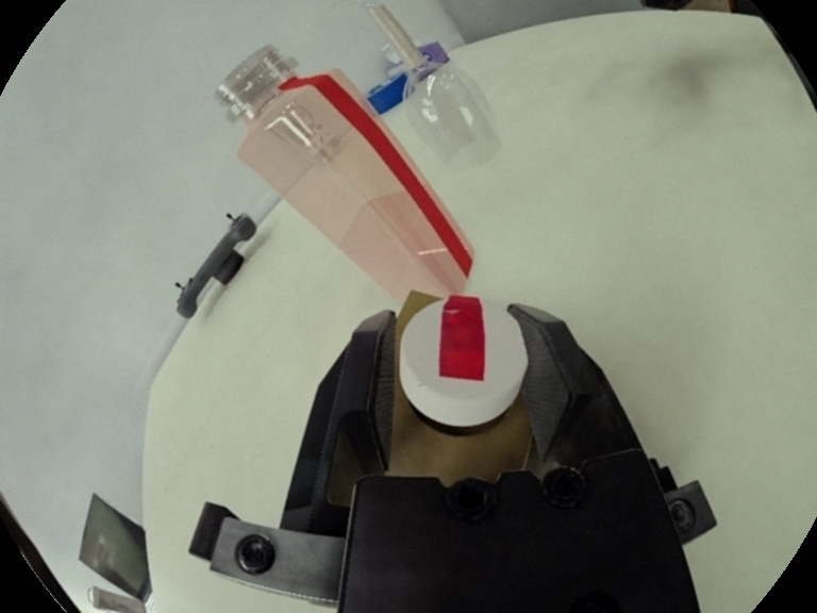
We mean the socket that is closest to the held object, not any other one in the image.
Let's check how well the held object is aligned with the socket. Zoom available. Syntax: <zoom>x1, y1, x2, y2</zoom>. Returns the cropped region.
<zoom>380, 290, 580, 490</zoom>
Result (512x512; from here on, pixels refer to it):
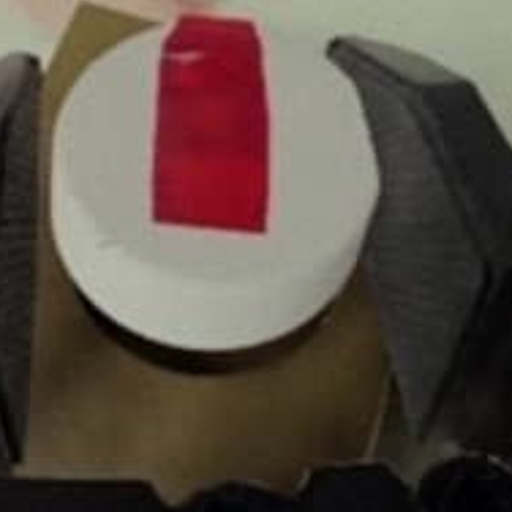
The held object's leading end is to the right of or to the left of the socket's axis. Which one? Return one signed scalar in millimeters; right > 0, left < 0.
-0.8
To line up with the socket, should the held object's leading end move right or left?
right
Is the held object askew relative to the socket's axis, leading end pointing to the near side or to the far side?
near side
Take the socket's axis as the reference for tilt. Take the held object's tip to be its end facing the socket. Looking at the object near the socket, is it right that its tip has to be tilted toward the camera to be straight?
No
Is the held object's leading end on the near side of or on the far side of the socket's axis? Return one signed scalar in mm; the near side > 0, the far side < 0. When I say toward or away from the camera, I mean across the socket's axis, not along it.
0.7
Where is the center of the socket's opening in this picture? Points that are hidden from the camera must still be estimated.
[211, 232]
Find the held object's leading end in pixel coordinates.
[210, 201]
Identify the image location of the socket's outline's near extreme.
[186, 374]
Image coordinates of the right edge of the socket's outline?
[355, 251]
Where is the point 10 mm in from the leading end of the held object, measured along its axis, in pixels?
[217, 158]
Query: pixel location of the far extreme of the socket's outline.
[230, 106]
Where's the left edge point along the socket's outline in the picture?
[68, 208]
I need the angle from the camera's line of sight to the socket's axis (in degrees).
21.3
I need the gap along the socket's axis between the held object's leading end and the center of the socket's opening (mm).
12.4
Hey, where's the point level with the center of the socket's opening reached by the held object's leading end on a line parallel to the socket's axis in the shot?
[205, 235]
